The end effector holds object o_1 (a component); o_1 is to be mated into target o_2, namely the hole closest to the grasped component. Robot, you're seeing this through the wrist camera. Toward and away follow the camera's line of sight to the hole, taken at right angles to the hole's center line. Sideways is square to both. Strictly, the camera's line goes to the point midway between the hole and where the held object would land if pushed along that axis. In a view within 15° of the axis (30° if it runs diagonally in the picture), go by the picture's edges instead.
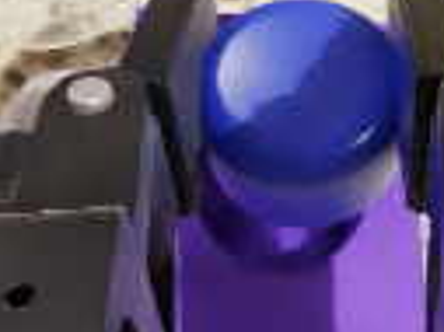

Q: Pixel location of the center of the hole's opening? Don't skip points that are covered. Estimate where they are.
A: [281, 186]

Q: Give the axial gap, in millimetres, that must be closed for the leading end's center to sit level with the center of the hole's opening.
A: 20.9 mm

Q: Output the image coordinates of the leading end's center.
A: [305, 138]

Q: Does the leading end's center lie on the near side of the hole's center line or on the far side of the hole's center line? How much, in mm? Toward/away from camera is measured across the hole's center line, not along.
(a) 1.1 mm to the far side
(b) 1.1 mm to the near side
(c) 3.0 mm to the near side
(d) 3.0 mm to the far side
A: d

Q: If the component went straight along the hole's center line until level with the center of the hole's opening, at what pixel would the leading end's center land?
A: [287, 172]

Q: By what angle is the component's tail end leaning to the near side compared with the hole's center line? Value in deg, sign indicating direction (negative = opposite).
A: -2.4

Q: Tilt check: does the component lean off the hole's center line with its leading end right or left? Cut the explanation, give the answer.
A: right

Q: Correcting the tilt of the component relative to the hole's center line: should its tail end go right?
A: yes

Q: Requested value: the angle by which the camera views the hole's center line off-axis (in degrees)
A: 16.1 degrees

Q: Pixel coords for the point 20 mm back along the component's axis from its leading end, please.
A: [297, 71]

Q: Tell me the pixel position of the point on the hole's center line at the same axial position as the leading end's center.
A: [298, 153]
